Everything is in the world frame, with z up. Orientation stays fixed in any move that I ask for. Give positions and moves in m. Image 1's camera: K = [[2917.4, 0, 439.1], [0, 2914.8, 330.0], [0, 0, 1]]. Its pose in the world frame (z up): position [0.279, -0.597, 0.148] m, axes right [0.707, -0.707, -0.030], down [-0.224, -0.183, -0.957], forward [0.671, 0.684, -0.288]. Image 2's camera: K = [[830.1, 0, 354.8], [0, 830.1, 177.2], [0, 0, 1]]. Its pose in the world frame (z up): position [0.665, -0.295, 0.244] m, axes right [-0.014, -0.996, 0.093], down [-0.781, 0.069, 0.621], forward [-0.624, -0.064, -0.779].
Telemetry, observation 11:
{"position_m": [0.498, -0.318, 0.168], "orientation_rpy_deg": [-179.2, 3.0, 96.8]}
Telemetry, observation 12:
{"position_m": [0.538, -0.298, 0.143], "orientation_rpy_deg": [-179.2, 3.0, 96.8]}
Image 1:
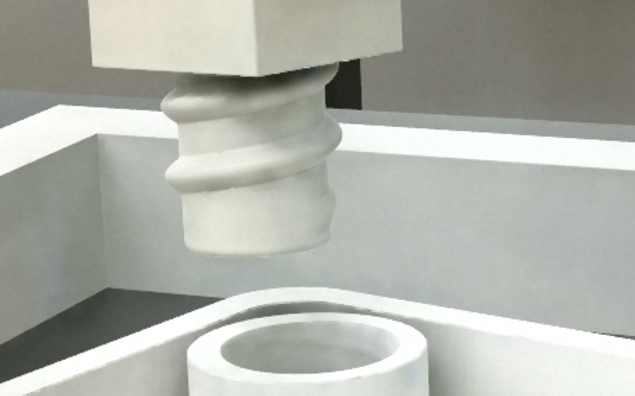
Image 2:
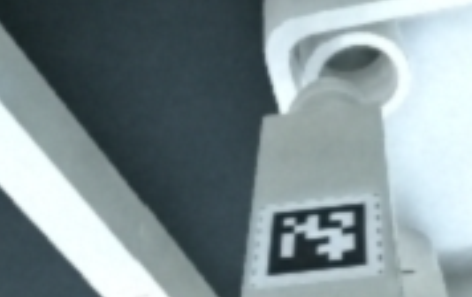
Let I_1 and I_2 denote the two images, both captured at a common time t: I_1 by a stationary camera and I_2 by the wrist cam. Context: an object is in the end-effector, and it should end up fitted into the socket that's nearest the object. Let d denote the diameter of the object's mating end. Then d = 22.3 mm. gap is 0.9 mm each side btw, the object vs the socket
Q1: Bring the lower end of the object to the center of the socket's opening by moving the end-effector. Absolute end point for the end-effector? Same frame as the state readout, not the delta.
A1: [0.538, -0.307, 0.130]
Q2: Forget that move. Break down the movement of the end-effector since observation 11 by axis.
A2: [0.040, 0.020, -0.025]
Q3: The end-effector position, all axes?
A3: [0.538, -0.298, 0.143]
